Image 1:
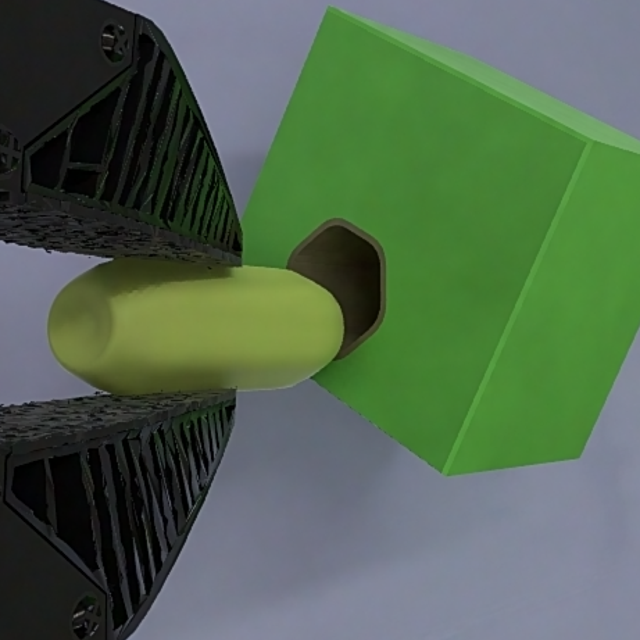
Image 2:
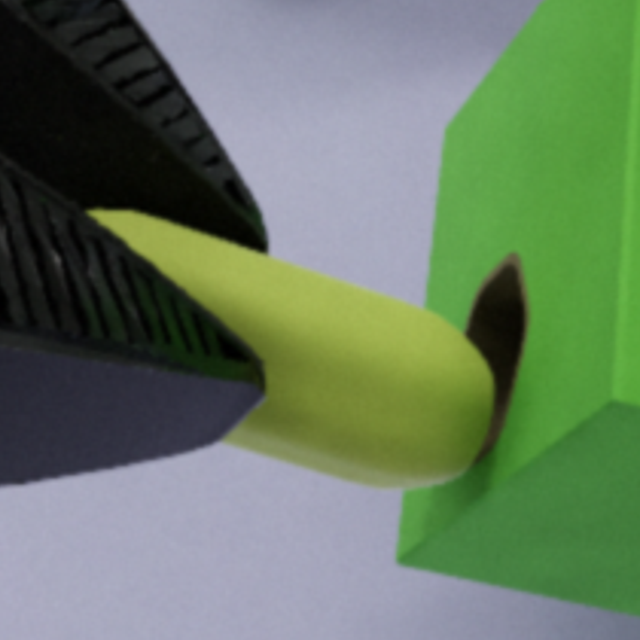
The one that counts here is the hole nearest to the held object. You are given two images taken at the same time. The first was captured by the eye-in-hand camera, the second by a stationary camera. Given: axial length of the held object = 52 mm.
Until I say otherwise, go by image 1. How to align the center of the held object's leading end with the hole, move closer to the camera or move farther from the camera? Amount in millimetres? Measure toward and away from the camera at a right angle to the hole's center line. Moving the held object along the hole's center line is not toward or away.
closer, 2.6 mm

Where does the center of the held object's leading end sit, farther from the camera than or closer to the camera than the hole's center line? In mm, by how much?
farther, 2.6 mm

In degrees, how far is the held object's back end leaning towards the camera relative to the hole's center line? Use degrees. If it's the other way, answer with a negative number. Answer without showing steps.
7

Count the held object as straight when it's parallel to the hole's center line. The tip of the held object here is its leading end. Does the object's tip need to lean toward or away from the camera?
It needs to lean toward the camera.
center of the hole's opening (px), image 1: (334,288)
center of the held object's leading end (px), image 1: (314,328)
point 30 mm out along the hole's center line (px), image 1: (201,279)
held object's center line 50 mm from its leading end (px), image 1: (93,325)
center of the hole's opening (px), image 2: (487,361)
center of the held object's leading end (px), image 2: (469,421)
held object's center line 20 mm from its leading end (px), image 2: (306,369)
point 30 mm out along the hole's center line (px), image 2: (235,302)
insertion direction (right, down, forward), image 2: [0.96, 0.24, 0.17]
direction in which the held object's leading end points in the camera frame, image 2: [0.91, 0.32, 0.25]
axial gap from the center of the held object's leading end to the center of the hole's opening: 1.7 mm
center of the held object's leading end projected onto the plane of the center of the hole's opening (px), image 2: (482,424)
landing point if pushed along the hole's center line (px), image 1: (320,329)

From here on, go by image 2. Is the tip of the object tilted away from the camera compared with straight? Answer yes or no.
yes

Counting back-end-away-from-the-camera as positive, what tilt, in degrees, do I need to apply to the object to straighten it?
5 degrees

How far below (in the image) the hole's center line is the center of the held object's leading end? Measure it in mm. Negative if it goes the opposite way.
7.0

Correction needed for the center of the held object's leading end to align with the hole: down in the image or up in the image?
up
